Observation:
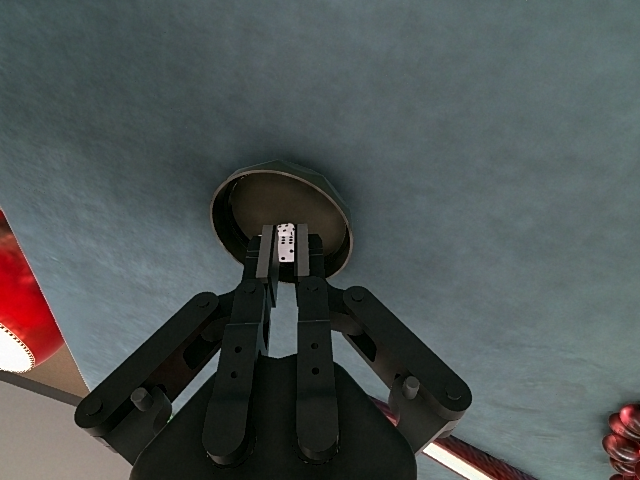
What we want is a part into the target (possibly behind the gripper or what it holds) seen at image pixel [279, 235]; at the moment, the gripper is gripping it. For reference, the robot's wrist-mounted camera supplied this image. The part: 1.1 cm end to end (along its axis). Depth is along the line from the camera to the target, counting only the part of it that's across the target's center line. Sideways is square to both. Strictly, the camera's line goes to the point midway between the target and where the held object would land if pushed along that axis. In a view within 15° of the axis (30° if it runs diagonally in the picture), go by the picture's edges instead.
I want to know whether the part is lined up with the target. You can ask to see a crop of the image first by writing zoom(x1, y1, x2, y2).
zoom(190, 100, 440, 350)
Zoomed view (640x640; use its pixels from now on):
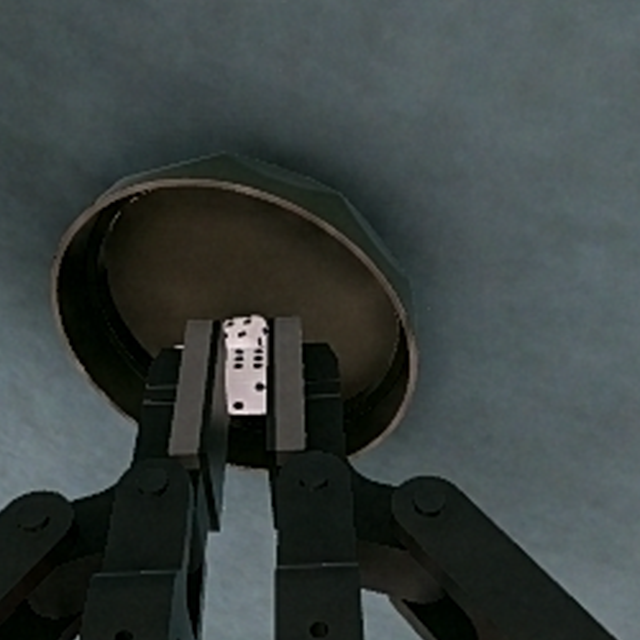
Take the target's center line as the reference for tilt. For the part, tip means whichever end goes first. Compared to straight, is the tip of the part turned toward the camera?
No
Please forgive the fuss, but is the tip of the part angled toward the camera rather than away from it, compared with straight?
No
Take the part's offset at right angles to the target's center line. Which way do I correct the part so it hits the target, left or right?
left
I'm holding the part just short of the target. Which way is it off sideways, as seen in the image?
Right.
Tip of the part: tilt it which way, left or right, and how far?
11° to the right
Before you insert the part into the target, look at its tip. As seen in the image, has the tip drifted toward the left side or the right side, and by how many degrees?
The left side, 11 degrees
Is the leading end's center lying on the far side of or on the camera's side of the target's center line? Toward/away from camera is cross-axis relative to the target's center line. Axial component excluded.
camera's side
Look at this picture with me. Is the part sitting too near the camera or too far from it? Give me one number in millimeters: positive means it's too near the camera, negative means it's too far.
+2.5 mm
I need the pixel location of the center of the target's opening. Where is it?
x=229, y=345
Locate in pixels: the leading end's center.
x=251, y=365
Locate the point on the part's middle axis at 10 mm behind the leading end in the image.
x=249, y=393
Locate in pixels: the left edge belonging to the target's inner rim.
x=58, y=268
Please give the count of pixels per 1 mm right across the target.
4.6
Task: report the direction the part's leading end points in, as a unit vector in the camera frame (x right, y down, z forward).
[-0.04, -0.57, 0.82]
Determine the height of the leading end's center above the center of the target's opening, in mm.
5.1
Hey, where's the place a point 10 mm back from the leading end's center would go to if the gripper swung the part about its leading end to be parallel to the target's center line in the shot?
x=237, y=397
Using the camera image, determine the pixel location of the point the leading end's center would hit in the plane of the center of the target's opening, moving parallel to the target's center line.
x=257, y=349
